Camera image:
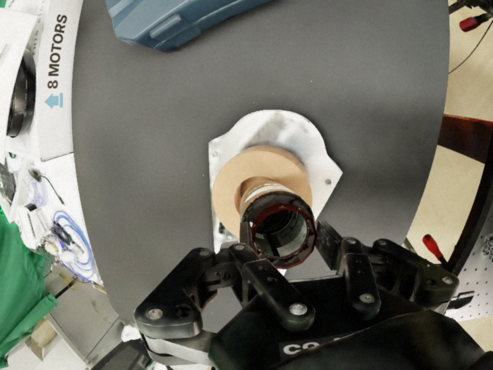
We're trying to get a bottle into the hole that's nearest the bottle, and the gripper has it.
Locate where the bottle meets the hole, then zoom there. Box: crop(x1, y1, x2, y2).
crop(180, 120, 350, 290)
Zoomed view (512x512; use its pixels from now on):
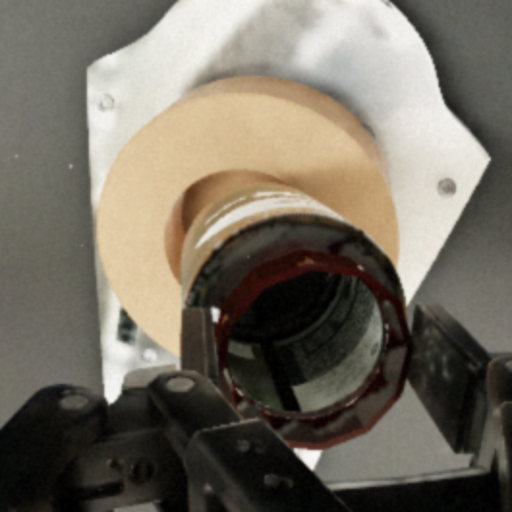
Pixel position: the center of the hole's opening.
(242, 247)
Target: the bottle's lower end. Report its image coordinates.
(260, 261)
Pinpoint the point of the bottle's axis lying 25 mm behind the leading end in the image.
(269, 275)
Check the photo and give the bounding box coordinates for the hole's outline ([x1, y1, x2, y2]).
[164, 169, 324, 319]
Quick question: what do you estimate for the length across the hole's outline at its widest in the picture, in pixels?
163 px
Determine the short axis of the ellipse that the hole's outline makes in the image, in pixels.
147 px
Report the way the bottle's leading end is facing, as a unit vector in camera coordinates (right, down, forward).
[-0.03, -0.12, 0.99]
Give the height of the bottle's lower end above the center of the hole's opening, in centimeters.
1.14 cm
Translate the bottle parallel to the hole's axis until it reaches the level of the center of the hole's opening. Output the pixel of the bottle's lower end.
(264, 249)
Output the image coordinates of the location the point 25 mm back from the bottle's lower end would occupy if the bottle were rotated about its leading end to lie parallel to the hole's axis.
(251, 289)
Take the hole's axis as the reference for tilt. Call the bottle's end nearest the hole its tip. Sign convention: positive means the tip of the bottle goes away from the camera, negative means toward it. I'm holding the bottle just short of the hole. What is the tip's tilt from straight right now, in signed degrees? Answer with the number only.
17
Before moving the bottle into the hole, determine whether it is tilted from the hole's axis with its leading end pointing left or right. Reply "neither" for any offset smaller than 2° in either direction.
left
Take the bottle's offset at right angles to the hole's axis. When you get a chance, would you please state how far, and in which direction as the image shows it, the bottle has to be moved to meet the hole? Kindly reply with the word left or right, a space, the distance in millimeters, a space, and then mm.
left 8.7 mm
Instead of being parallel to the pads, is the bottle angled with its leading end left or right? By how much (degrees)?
left, 1°
